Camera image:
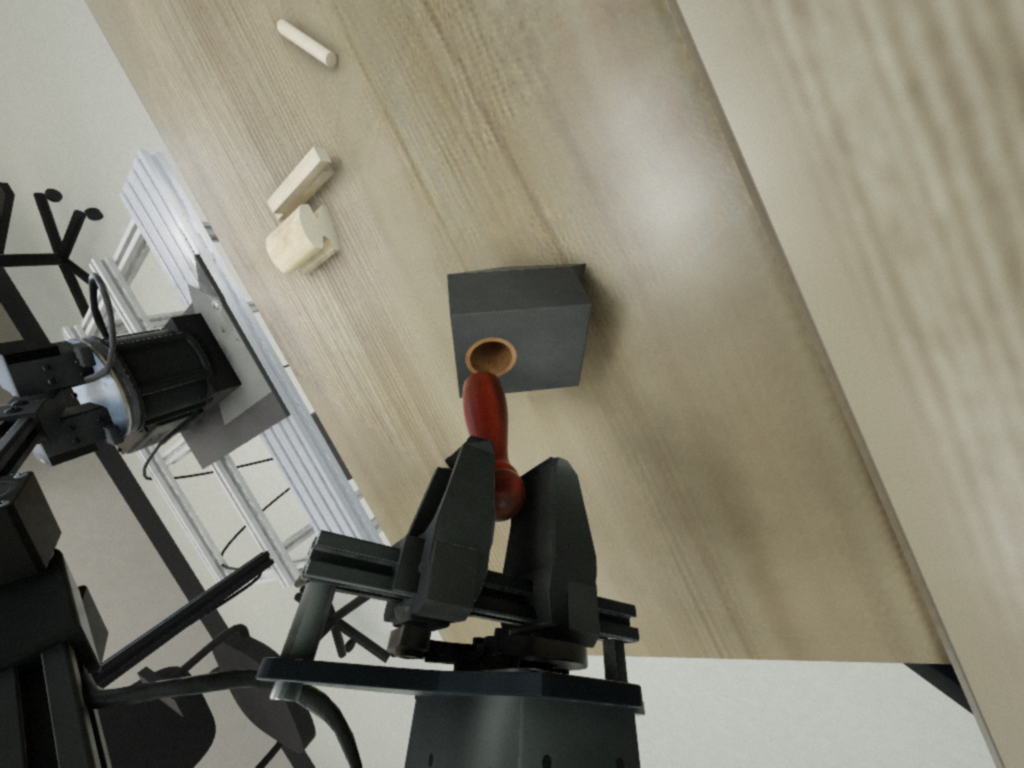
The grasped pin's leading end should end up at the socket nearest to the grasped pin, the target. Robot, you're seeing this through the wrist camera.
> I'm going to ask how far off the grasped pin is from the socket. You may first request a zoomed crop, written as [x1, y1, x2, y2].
[340, 290, 590, 540]
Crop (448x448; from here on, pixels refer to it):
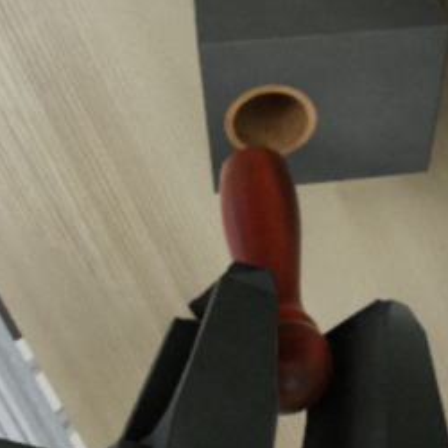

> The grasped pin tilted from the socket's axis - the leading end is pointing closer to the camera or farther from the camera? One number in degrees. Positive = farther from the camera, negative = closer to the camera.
9.1

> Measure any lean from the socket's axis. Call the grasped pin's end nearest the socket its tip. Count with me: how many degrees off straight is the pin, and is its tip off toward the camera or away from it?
9.1 degrees, away from the camera.
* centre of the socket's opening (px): x=270, y=122
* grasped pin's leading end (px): x=255, y=173
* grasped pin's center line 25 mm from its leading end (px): x=263, y=234
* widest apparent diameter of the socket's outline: 76 px
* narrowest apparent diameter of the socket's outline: 58 px
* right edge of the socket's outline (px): x=308, y=116
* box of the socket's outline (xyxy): [232, 92, 308, 151]
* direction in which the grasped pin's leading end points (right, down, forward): [-0.14, -0.55, 0.82]
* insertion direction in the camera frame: [-0.15, -0.67, 0.72]
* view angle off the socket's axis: 39.6°
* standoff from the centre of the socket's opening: 19.4 mm
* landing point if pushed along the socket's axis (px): x=248, y=126
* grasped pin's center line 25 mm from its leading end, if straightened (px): x=265, y=246
